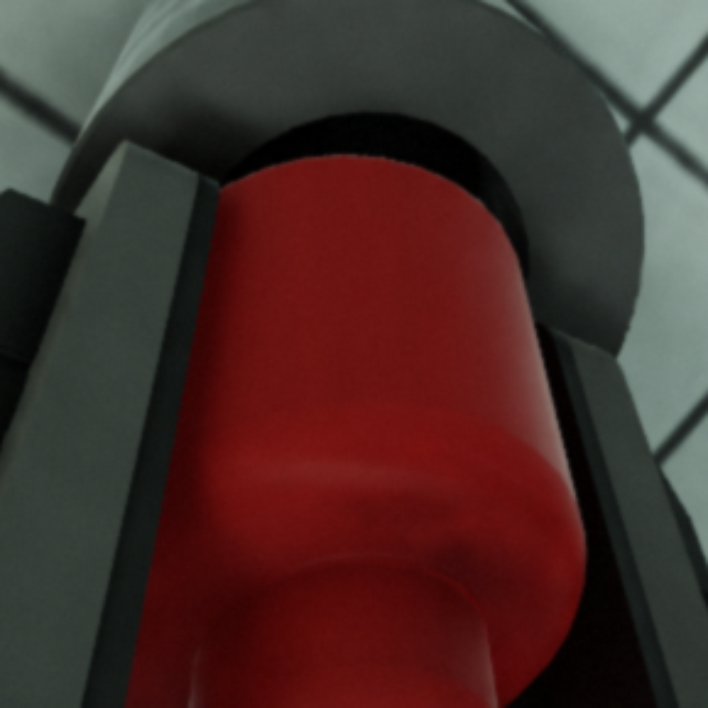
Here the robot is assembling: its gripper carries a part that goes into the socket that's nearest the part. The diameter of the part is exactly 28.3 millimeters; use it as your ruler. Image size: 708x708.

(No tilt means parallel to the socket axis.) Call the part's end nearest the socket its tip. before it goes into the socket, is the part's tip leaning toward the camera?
yes
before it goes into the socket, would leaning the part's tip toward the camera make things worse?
yes
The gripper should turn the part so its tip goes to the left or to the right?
So the tip goes to the left.
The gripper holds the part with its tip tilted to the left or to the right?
The tip is tilted to the right.
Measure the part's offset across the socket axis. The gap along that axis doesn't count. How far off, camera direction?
2.4 mm too close to the camera.
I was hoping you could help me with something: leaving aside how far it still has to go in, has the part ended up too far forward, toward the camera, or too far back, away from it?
forward
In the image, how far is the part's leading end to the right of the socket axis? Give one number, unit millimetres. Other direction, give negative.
-2.2
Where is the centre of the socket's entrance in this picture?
(359, 280)
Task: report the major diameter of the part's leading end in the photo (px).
380 px
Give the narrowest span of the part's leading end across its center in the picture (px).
289 px
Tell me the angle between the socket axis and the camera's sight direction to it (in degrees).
30 deg
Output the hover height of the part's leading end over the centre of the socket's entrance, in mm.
6.7 mm
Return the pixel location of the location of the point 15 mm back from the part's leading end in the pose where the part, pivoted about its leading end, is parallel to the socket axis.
(356, 443)
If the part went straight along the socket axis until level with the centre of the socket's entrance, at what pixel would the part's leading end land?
(329, 261)
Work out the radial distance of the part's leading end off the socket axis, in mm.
3.2 mm
